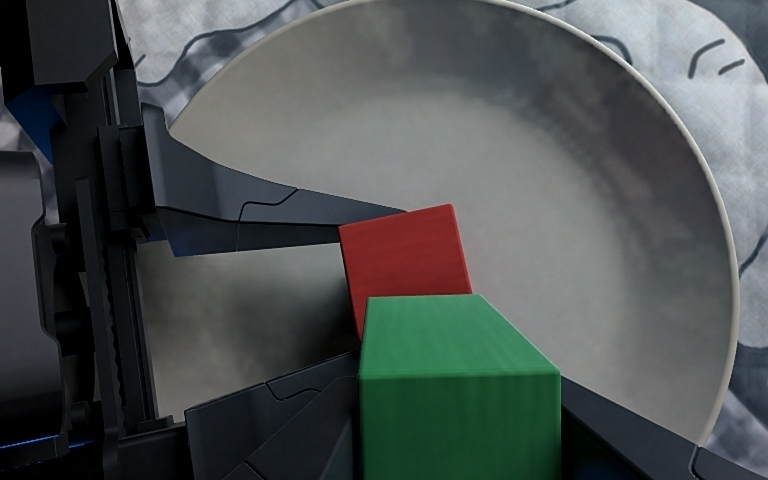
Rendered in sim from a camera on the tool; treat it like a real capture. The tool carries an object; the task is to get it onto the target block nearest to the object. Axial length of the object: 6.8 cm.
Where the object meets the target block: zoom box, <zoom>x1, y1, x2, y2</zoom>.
<zoom>210, 40, 650, 480</zoom>
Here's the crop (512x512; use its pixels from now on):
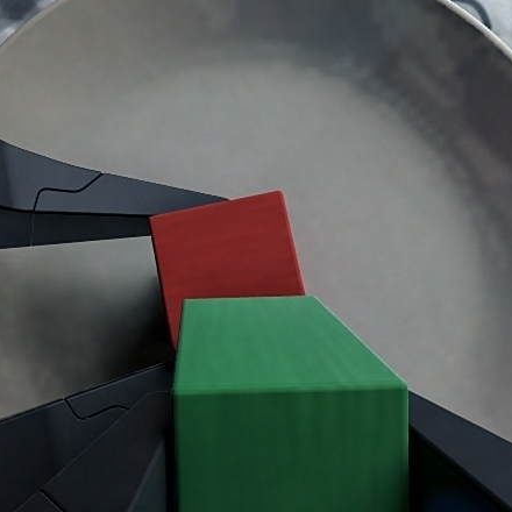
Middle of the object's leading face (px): (250, 364)
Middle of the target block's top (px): (227, 270)
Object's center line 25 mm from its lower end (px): (261, 398)
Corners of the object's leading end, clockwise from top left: (181, 298), (316, 294), (318, 428), (185, 432)
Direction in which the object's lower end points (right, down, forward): [-0.01, -0.07, 1.00]
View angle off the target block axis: 6°
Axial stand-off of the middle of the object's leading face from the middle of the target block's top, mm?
Can't tell exactly when looking along the axis: about 5 to 23 mm. A side view would help.
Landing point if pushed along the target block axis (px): (251, 362)
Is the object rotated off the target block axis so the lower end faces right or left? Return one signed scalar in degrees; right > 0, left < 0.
-5
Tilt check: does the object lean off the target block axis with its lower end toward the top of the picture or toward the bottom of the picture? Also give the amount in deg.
Up, 12°
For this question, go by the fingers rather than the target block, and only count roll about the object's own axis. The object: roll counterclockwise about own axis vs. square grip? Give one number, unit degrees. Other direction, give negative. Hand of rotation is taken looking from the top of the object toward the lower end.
-1
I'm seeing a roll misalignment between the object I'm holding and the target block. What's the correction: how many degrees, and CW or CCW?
10° CCW
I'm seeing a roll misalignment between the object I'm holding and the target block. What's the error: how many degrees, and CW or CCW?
10° CW
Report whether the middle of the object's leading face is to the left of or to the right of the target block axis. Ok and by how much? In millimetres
Right, 5.2 mm
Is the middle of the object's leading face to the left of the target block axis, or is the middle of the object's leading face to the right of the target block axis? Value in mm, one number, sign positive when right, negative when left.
5.2
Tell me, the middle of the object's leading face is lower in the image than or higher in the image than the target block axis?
Lower
